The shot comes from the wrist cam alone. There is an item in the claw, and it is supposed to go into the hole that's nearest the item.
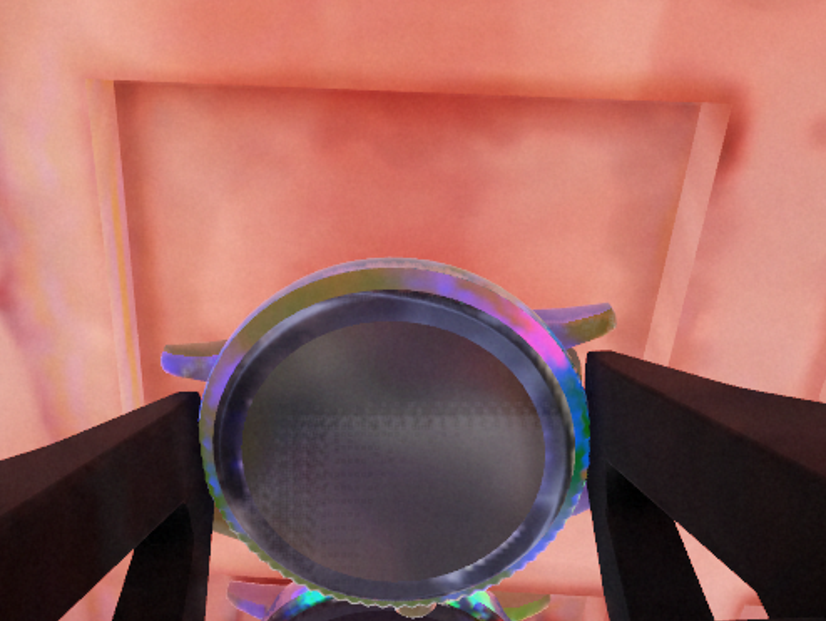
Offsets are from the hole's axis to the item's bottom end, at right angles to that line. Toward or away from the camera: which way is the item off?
Away from the camera
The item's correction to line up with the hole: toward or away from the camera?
Toward
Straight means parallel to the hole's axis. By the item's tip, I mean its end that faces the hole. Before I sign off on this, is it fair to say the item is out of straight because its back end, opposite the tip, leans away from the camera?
No
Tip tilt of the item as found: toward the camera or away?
As found, the tip is tilted 11° away from the camera.
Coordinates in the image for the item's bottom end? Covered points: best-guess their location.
(394, 409)
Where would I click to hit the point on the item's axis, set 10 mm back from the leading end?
(392, 453)
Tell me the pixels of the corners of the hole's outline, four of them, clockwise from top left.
(78, 75), (734, 100), (640, 497), (127, 468)
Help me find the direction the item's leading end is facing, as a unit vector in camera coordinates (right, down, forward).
[0.08, -0.46, 0.88]
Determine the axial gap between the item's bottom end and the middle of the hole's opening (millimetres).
10.2 mm
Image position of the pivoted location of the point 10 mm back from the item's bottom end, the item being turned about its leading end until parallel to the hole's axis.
(391, 467)
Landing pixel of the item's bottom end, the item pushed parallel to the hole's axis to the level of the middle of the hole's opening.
(396, 355)
